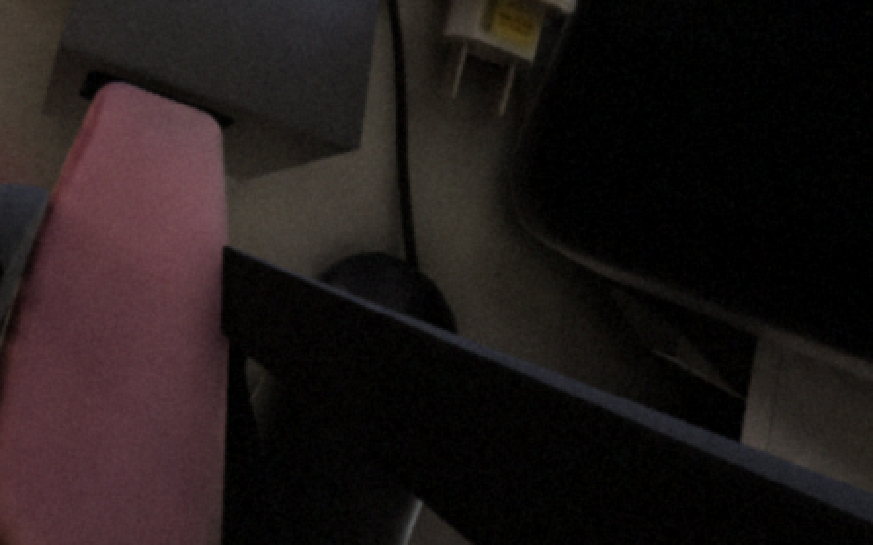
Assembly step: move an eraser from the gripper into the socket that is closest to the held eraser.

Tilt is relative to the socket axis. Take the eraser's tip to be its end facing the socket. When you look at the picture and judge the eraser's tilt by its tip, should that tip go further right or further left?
The tip should go further right.

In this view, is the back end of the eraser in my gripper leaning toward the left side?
No

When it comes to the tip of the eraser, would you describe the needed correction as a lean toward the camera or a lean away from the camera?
Toward

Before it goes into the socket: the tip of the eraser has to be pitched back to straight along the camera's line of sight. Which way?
Toward the lens

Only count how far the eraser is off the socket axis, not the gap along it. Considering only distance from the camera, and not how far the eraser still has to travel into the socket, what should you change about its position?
Move it farther from the camera

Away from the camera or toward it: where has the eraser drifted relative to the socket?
Toward it
